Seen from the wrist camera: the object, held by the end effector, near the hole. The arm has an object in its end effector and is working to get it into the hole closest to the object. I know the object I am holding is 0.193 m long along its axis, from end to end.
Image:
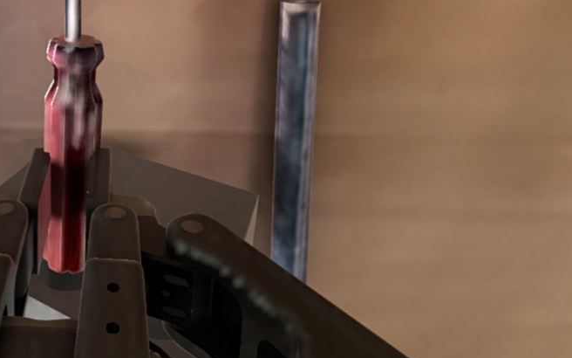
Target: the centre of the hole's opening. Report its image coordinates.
(67, 265)
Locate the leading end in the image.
(68, 258)
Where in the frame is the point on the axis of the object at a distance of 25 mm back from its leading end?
(70, 199)
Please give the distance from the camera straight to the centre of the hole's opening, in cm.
19.4 cm
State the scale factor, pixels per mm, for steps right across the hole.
2.7
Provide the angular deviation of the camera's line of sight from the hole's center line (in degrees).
46
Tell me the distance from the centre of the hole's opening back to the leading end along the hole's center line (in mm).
4.8
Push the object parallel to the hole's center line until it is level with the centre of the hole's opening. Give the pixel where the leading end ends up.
(68, 269)
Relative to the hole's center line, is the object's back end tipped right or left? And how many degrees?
1 degree right
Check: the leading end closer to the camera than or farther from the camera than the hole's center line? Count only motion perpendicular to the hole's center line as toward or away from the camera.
closer
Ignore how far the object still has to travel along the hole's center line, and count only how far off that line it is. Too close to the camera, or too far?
Too close.
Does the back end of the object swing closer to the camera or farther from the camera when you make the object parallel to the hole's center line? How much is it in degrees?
1 degree closer
